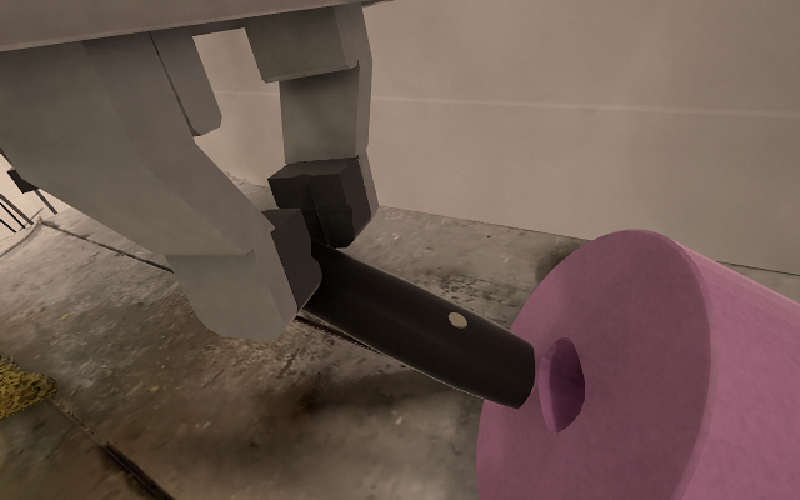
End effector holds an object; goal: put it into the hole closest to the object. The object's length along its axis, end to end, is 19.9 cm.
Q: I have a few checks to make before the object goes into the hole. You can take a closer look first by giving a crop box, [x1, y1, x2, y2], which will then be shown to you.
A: [230, 80, 650, 500]
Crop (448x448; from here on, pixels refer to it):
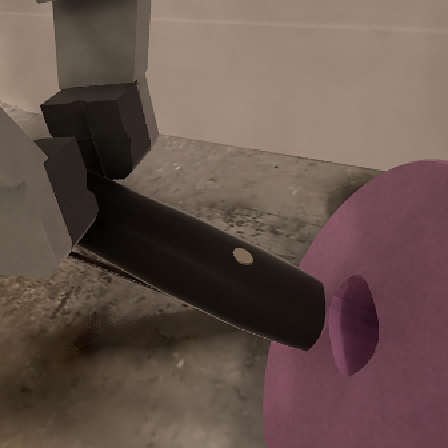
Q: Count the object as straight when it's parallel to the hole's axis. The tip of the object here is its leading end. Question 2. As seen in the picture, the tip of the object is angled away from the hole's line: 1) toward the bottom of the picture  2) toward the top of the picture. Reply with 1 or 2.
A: 1
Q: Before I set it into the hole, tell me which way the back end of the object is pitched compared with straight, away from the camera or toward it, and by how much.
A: Away from the camera by 8°
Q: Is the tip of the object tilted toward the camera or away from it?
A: toward
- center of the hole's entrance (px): [351, 322]
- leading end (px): [320, 320]
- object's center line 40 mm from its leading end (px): [137, 229]
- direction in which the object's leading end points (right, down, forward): [0.90, 0.44, -0.06]
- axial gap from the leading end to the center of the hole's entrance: 5 mm
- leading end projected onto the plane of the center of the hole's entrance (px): [344, 331]
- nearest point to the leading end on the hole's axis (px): [326, 311]
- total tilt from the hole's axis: 9°
